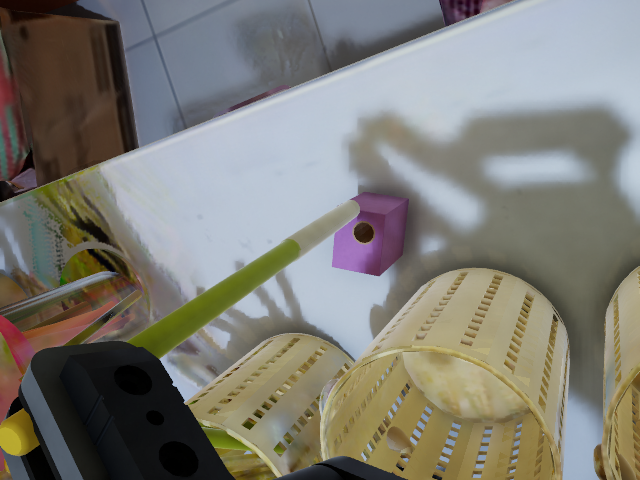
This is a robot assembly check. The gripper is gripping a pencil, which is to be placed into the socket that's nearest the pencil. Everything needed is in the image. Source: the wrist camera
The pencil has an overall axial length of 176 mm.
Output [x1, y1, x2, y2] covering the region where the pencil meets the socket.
[270, 150, 430, 310]
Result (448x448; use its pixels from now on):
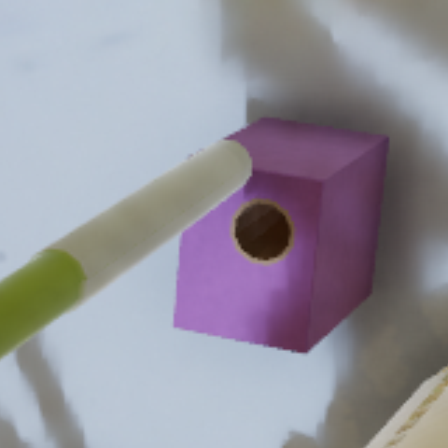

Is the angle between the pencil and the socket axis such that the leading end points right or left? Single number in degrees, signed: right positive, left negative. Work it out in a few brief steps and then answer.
Leading end at (230, 162)
50 mm back along its center line: (97, 253)
If it were straight, that would be at (86, 242)
The difference has a component of 10.6 px right
At about 7.81 px/mm, that's 10.6 / 7.81 = 1.4 mm
Its rear end leans asin(1.4 / 50) = 2° that way, so its leading end points left
Final answer: -2

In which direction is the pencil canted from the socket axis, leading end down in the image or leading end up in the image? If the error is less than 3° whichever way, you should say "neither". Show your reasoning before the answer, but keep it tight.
Leading end at (230, 162)
50 mm back along its center line: (97, 253)
If it were straight, that would be at (86, 242)
The difference has a component of 9.2 px down in the image
At about 8.22 px/mm, that's 9.2 / 8.22 = 1.1 mm
Its rear end leans asin(1.1 / 50) = 1° that way, so its leading end points up in the image
Final answer: neither

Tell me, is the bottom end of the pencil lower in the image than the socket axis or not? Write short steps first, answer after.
Leading end at (230, 162), socket at (262, 231)
Gap along the axis ≈ 20.4 mm
Pushed straight in, it lands at (276, 136)
Its miss has a component of 96.1 px up in the image
Scale that way ≈ 6.4 px/mm
Offset = 96.1 / 6.4 = 15.0 mm
Final answer: no

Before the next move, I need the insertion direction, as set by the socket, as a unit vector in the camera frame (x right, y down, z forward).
[0.38, -0.23, 0.89]
